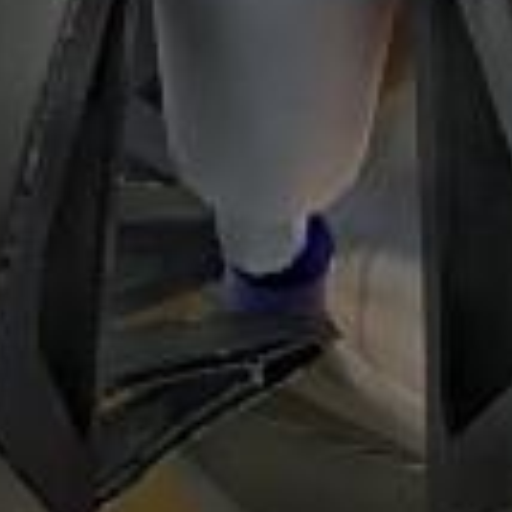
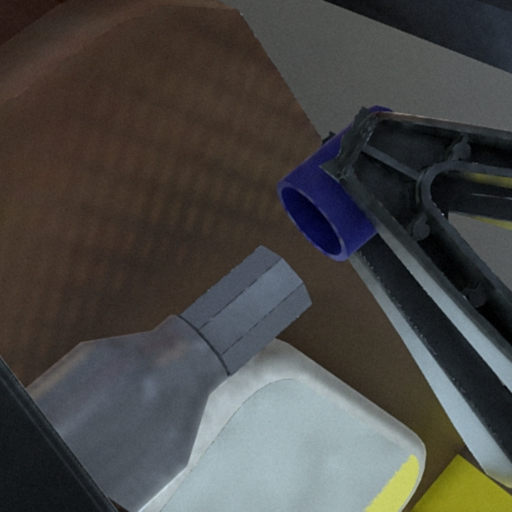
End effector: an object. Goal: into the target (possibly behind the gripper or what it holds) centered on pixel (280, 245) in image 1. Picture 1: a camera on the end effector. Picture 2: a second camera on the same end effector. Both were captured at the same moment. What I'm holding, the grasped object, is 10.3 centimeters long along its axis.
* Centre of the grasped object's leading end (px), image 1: (260, 234)
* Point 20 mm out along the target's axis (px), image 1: (285, 182)
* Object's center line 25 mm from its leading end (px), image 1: (263, 159)
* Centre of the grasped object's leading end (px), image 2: (282, 277)
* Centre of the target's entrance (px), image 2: (311, 221)
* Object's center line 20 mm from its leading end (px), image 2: (194, 354)
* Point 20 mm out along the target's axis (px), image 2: (224, 292)
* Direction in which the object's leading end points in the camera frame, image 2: [0.74, -0.61, 0.28]
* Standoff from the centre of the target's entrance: 0.0112 m
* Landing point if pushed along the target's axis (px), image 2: (331, 236)
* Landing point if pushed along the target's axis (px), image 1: (259, 267)
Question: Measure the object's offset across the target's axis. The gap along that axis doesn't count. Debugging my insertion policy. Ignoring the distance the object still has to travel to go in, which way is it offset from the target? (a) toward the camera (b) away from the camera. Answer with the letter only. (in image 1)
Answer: a
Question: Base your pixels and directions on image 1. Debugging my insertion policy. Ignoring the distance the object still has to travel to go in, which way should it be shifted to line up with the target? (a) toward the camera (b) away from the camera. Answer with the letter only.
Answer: b
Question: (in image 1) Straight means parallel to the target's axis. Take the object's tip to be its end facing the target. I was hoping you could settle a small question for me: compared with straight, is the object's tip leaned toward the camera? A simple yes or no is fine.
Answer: No
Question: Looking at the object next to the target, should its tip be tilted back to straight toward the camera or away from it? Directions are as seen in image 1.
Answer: Its tip should be tilted back toward the camera.
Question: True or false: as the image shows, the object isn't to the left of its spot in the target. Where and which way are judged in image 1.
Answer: False
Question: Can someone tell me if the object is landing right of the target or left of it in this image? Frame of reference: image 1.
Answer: It's landing left of it.
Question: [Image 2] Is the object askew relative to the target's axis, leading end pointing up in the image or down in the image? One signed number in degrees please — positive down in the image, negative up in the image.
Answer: -1
